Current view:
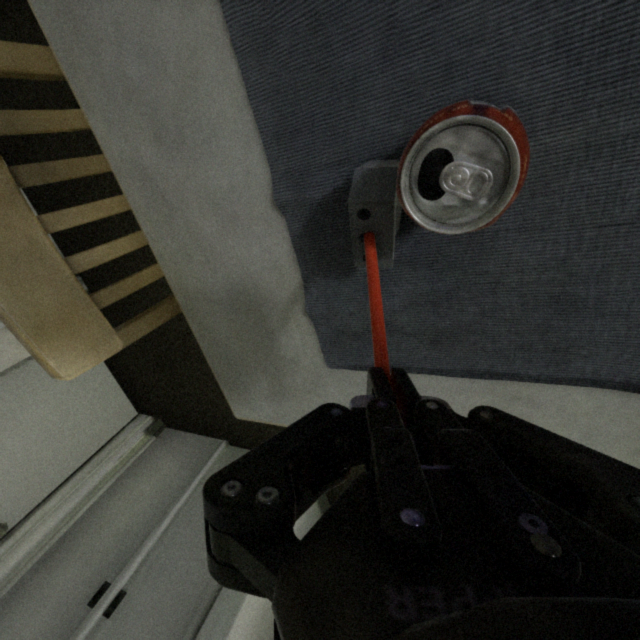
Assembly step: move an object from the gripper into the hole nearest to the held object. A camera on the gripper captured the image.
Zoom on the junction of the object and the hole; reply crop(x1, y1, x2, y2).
crop(320, 190, 420, 290)
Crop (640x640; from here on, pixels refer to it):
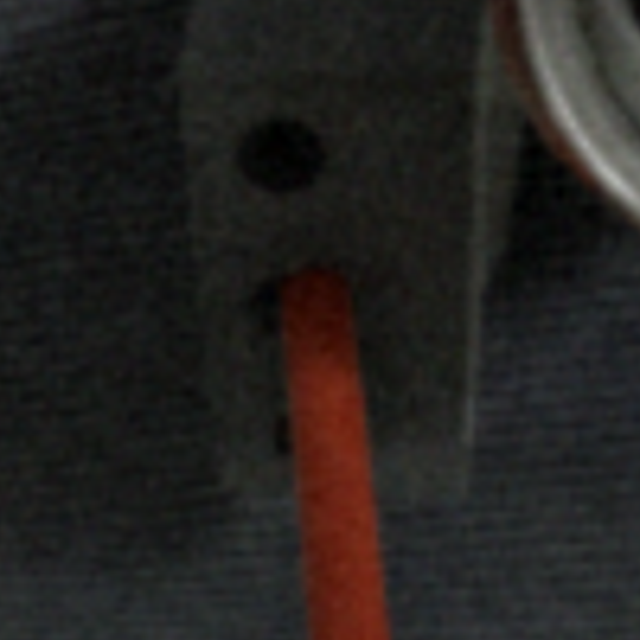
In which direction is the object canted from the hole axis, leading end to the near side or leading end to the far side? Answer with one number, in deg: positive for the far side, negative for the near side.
+1.7
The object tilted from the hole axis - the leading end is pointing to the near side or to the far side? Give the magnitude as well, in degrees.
1.7 degrees to the far side
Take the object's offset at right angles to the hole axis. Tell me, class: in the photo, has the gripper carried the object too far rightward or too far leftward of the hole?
It has carried it too far rightward.
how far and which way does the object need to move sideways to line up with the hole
2.5 mm left
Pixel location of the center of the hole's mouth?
(290, 306)
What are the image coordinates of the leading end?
(314, 290)
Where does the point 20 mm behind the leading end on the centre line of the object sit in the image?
(326, 408)
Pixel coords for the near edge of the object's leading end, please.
(318, 262)
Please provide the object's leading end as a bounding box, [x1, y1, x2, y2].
[280, 262, 349, 316]
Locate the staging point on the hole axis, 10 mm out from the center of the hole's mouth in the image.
(281, 364)
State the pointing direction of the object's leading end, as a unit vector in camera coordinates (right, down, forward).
[0.02, -0.82, 0.57]
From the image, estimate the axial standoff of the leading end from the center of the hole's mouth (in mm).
0.7
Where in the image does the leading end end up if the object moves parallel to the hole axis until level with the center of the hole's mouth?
(315, 286)
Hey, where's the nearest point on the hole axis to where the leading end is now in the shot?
(290, 310)
